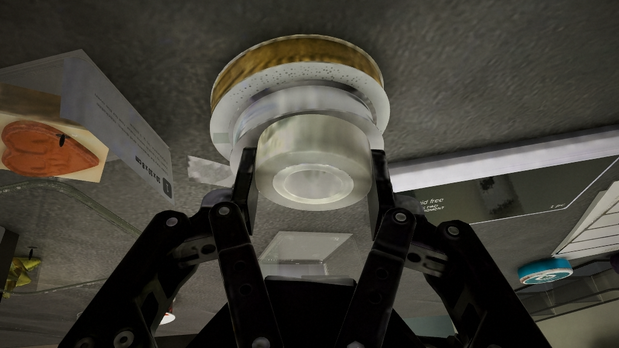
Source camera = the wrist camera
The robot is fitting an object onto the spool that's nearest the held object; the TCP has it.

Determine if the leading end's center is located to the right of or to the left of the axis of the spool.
Right
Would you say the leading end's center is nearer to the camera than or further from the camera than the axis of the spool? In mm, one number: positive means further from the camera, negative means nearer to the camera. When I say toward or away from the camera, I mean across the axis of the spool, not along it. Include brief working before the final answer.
Leading end at (311, 149), spool at (307, 160)
Gap along the axis ≈ 7.8 mm
Pushed straight on, it lands at (309, 136)
Its miss has a component of 23.5 px nearer to the camera
Scale that way ≈ 1.08 px/mm
Offset = 23.5 / 1.08 = 21.8 mm
So: -21.8
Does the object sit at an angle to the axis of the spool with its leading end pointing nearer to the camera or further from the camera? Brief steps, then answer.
Leading end at (311, 149)
10 mm back along its center line: (311, 167)
If it were straight, that would be at (314, 167)
The difference has a component of 0.4 px nearer to the camera
At about 1.1 px/mm, that's 0.4 / 1.1 = 0.4 mm
Its back end leans asin(0.4 / 10) = 2° that way, so its leading end points further from the camera
So: Further
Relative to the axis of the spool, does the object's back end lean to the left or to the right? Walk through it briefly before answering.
Leading end at (311, 149)
10 mm back along its center line: (311, 167)
If it were straight, that would be at (314, 167)
The difference has a component of 3.3 px to the left
At about 2.15 px/mm, that's 3.3 / 2.15 = 1.5 mm
Its back end leans asin(1.5 / 10) = 9° that way, so its leading end points to the right
So: Left
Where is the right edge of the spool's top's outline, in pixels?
(384, 149)
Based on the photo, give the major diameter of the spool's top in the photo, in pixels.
156
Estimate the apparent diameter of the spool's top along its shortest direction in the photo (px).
84
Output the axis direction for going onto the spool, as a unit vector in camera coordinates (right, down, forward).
[-0.13, -0.86, 0.50]
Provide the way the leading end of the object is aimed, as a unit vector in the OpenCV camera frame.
[0.03, -0.85, 0.52]
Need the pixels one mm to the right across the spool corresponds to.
1.9
